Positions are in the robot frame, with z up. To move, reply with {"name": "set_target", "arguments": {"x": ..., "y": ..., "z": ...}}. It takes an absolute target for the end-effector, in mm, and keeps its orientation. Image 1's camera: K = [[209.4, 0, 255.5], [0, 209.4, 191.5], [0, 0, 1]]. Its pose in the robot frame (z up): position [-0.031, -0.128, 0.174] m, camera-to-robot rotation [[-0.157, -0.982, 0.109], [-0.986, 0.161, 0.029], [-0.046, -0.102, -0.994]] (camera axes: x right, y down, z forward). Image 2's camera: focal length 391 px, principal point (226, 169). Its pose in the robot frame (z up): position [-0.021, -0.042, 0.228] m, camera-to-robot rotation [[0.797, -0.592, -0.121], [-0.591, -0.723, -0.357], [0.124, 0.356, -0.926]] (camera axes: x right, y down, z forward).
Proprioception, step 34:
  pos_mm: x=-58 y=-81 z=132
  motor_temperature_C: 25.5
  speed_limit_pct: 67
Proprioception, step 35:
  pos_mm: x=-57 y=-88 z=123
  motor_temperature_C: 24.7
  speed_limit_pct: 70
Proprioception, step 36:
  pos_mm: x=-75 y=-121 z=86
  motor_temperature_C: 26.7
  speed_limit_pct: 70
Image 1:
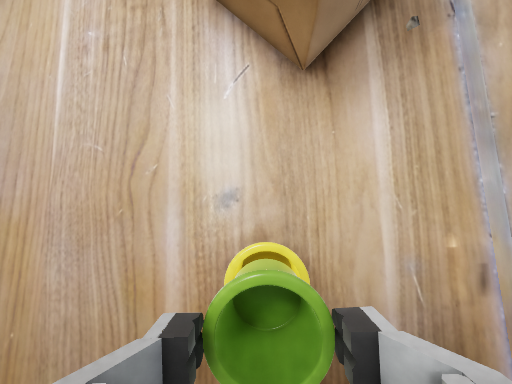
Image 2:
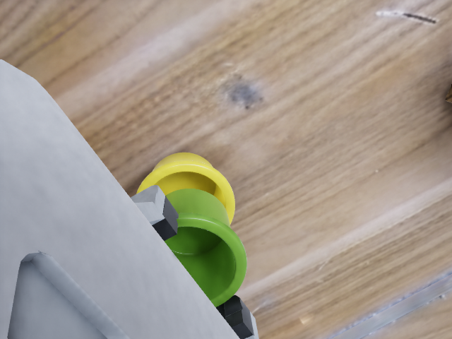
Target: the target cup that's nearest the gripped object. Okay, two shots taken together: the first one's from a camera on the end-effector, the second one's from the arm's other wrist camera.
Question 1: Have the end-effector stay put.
{"name": "set_target", "arguments": {"x": -75, "y": -121, "z": 86}}
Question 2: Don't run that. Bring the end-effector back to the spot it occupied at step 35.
{"name": "set_target", "arguments": {"x": -57, "y": -88, "z": 123}}
